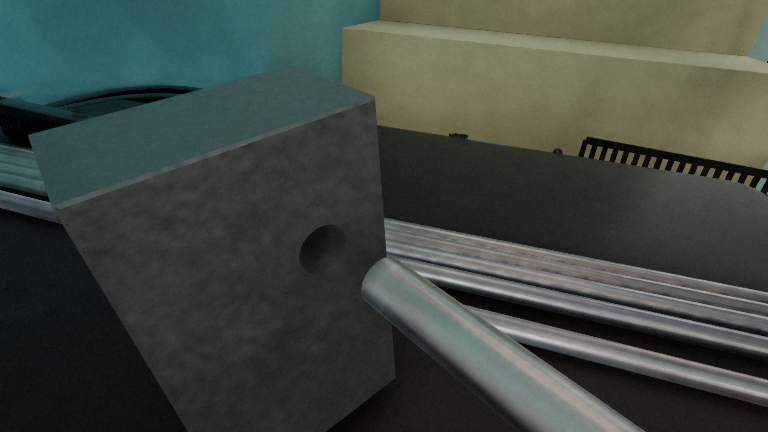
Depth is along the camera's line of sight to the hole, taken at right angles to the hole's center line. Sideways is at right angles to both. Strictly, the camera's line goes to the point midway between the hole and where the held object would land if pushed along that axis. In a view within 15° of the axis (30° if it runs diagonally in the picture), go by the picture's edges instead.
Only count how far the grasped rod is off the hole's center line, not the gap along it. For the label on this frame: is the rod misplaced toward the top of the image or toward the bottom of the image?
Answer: Top
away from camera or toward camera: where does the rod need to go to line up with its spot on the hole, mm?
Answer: toward camera, 3 mm
